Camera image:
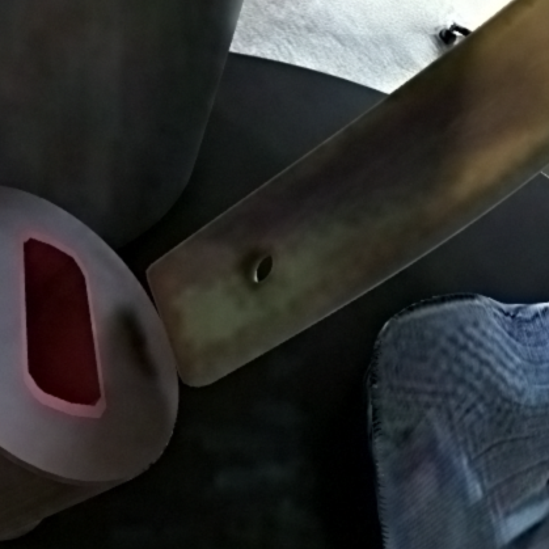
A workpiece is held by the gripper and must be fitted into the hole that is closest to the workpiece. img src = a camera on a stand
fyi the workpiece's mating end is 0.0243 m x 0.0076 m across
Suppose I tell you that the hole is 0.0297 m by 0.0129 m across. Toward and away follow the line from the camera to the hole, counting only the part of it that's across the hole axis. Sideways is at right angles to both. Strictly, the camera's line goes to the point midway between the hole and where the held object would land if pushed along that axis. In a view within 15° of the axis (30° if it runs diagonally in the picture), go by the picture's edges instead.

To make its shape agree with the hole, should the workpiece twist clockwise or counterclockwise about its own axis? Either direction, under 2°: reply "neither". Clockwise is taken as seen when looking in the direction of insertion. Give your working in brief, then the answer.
Across its leading end, its midline runs from (151, 273) to (191, 390)
Matched to the hole, that would run from (158, 276) to (183, 388)
So it's rolled about 10° counterclockwise
=> Clockwise

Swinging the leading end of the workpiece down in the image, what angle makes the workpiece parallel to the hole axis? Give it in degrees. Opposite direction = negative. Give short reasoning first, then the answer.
Leading end at (170, 328)
50 mm back along its center line: (418, 151)
If it were straight, that would be at (417, 150)
The difference has a component of 1.4 px down in the image
At about 7.15 px/mm, that's 1.4 / 7.15 = 0.2 mm
Its back end leans asin(0.2 / 50) = 0° that way
=> 0

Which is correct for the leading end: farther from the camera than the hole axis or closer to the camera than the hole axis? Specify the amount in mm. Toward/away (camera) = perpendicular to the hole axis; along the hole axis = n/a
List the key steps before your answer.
Leading end at (170, 328), hole at (60, 316)
Gap along the axis ≈ 5.2 mm
Pushed straight in, it lands at (149, 343)
Its miss has a component of 55.1 px farther from the camera
Scale that way ≈ 3.47 px/mm
Offset = 55.1 / 3.47 = 15.9 mm
=> Farther, 15.9 mm

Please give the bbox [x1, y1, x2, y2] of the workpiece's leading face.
[142, 272, 199, 390]

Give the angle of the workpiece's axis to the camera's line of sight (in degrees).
60°
